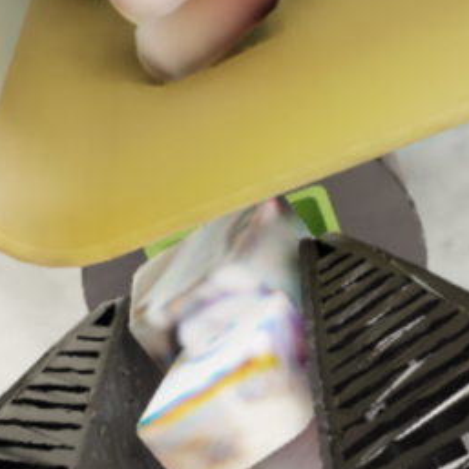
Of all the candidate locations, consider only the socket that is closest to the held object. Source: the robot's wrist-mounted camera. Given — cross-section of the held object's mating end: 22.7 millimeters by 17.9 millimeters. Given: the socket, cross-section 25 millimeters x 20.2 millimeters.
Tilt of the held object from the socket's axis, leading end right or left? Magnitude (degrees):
left, 1 deg
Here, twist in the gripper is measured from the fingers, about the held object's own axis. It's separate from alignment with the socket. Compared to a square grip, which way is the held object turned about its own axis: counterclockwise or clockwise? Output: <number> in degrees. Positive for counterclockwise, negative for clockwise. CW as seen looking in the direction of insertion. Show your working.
Across its leading end, its midline runs from (172, 320) to (310, 230)
Square in the fingers, that would run from (162, 304) to (318, 247)
So it's rolled about 14° counterclockwise
=> 14
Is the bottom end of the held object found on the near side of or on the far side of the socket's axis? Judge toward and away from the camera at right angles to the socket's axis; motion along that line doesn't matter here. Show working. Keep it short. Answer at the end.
Leading end at (240, 275), socket at (257, 277)
Gap along the axis ≈ 22.0 mm
Pushed straight in, it lands at (234, 205)
Its miss has a component of 73.4 px to the near side
Scale that way ≈ 5.95 px/mm
Offset = 73.4 / 5.95 = 12.3 mm
=> near side
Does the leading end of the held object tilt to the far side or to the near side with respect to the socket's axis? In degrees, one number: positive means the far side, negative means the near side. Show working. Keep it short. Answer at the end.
If it were straight, the held object would be seen about 28° from end-on
It's seen about 21° from end-on
Its back end leans 28 - 21 = 7° to the near side, so its leading end points to the far side
=> 7
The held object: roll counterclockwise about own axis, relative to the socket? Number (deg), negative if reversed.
14
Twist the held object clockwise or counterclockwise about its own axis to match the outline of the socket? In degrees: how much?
clockwise, 14 deg
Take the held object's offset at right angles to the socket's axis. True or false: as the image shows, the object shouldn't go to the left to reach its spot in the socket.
True
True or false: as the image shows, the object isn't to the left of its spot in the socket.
False
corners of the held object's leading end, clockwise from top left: (132, 269), (272, 177), (345, 281), (210, 369)
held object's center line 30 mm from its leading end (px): (254, 370)
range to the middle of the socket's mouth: 20.4 cm
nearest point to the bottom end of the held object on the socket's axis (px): (266, 352)
